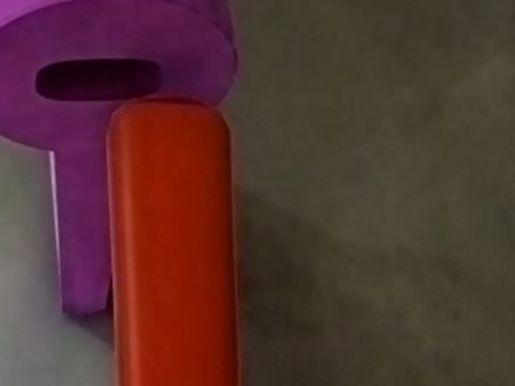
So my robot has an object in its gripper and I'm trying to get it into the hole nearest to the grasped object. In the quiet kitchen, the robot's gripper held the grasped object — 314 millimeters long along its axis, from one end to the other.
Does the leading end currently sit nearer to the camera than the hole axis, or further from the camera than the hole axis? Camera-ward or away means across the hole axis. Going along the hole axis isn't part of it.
Nearer
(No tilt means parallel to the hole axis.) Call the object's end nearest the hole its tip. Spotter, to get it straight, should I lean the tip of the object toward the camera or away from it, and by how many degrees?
Toward the camera, 4°
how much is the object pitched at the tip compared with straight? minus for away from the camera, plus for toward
-4°
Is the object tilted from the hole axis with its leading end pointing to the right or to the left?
Right
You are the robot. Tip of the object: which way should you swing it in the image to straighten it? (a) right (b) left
b
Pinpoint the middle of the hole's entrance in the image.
[100, 80]
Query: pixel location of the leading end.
[167, 104]
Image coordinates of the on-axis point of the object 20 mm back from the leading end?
[172, 227]
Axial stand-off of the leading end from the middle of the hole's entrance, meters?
0.0072 m
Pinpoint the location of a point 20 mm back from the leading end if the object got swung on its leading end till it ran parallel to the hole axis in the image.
[183, 231]
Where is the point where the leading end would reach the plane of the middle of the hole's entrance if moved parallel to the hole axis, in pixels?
[162, 61]
